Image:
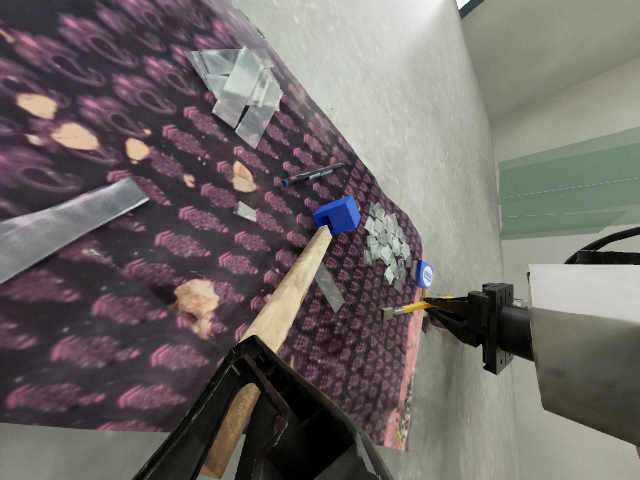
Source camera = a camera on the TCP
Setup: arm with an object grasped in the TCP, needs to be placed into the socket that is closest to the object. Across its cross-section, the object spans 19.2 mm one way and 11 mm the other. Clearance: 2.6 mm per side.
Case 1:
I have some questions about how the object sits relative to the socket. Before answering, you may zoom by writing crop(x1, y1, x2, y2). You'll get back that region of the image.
crop(280, 170, 380, 270)
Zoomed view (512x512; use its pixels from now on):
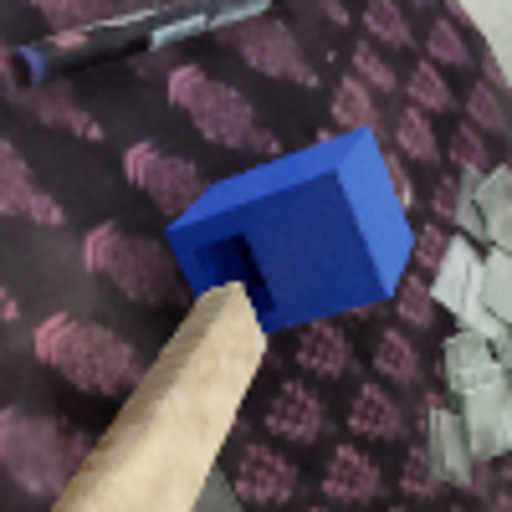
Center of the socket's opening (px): (235, 279)
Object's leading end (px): (235, 319)
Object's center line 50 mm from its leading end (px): (188, 401)
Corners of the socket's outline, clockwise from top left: (192, 249), (242, 231), (277, 309), (228, 324)
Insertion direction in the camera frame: [0.33, -0.46, 0.83]

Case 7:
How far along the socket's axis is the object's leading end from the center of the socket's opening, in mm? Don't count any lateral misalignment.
Hard to tell from this far: roughly 4 to 32 mm. A closer look would settle it.
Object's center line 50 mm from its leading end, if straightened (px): (166, 415)
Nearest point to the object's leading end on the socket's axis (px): (214, 306)
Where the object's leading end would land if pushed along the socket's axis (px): (255, 291)

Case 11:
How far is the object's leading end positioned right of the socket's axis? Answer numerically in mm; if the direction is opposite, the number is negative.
+6

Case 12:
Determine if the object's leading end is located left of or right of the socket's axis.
Right

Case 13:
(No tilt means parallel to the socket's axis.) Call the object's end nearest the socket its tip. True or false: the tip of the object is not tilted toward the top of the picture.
True

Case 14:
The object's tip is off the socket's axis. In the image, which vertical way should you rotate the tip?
Up

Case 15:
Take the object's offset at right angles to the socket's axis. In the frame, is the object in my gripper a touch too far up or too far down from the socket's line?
down

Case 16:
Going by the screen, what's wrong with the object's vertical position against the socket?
It's low

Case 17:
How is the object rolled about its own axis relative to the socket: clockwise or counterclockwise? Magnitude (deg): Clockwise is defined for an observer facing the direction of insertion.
Clockwise, 2°

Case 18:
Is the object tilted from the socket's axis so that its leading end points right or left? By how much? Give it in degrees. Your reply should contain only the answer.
Left, 6°
